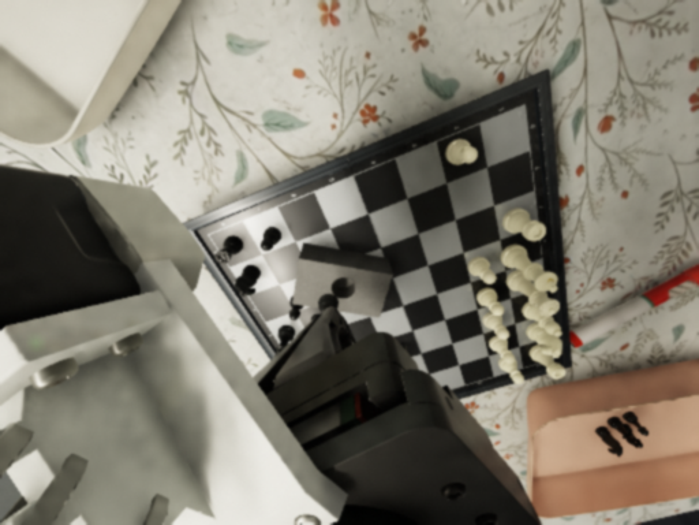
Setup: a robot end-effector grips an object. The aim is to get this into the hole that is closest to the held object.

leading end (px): (328, 301)
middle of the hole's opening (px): (343, 288)
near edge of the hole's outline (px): (343, 277)
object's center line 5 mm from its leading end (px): (328, 306)
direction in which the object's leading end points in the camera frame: [-0.02, -0.43, 0.90]
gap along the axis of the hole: 21.9 mm
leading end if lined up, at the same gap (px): (343, 306)
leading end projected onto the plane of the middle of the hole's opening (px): (329, 283)
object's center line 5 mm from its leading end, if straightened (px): (328, 306)

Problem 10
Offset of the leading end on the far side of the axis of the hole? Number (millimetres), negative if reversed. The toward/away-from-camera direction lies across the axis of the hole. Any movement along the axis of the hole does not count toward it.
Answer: -3.4

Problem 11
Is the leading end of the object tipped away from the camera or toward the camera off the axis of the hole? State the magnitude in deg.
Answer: Hard to tell from this view: somewhere between 29 deg toward and 6 deg away. I'd look again from closer, or from another side.

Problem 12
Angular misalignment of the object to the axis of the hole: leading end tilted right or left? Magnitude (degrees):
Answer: Hard to tell from this view: probably between 17 deg left and 17 deg right. I'd look again from closer, or from another side.
